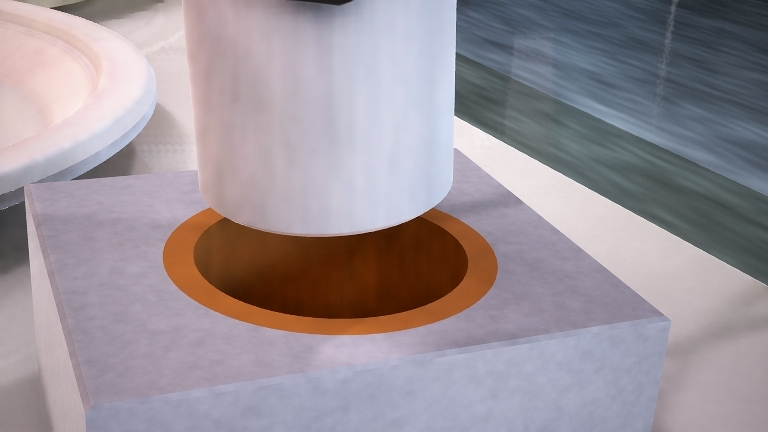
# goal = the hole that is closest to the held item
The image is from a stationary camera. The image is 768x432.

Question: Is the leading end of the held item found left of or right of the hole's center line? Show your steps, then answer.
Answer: Lower end at (326, 183), hole at (331, 252)
Gap along the axis ≈ 10.9 mm
Pushed straight in, it lands at (324, 248)
Its miss has a component of 7.7 px left
Scale that way ≈ 6.44 px/mm
Offset = 7.7 / 6.44 = 1.2 mm
Answer: Left
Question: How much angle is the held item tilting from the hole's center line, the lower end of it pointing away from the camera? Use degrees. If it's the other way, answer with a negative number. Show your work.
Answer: Lower end at (326, 183)
20 mm back along its center line: (322, 57)
If it were straight, that would be at (331, 56)
The difference has a component of 1.4 px towards the camera
At about 1.89 px/mm, that's 1.4 / 1.89 = 0.7 mm
Its top leans asin(0.7 / 20) = 2° that way, so its lower end points away from the camera
Answer: 2
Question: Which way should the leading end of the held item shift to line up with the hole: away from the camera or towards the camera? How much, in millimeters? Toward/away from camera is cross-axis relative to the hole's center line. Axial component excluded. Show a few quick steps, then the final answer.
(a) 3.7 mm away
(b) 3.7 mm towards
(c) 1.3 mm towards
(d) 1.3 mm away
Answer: Lower end at (326, 183), hole at (331, 252)
Gap along the axis ≈ 10.9 mm
Pushed straight in, it lands at (324, 248)
Its miss has a component of 3.5 px away from the camera
Scale that way ≈ 2.77 px/mm
Offset = 3.5 / 2.77 = 1.3 mm
Answer: c
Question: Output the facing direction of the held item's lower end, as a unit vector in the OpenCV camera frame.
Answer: [0.01, 0.90, 0.44]
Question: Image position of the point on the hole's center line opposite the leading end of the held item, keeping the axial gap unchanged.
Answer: (334, 187)
